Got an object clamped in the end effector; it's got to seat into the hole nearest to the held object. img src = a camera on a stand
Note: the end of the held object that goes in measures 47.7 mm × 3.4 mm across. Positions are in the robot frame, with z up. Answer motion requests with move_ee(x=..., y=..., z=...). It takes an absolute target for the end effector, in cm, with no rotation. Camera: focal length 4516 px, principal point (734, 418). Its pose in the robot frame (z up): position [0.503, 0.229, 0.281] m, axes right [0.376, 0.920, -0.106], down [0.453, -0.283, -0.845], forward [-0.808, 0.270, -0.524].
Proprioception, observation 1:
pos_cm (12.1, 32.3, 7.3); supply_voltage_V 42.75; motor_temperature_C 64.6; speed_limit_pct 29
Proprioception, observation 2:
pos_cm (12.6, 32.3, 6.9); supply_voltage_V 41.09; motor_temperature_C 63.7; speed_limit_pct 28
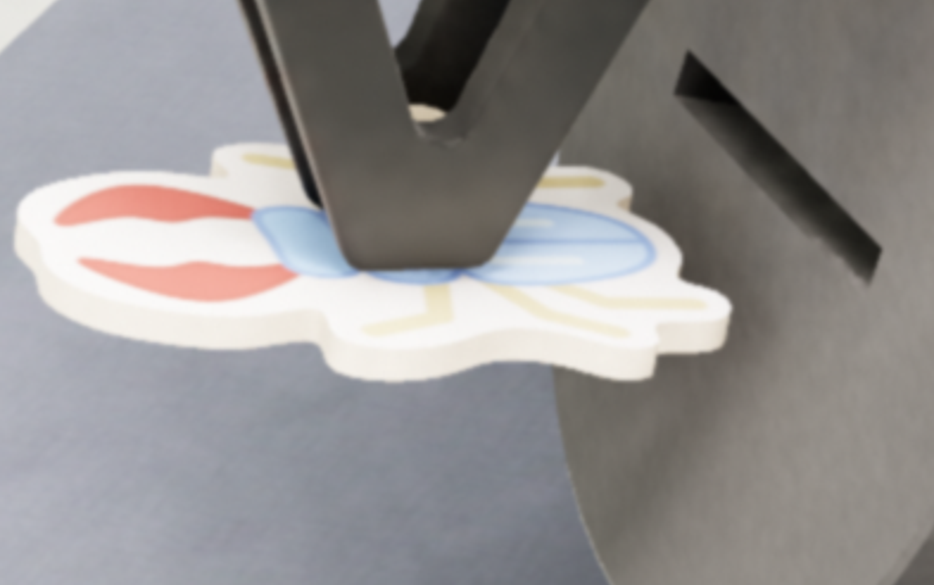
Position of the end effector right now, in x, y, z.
(12.6, 32.3, 6.9)
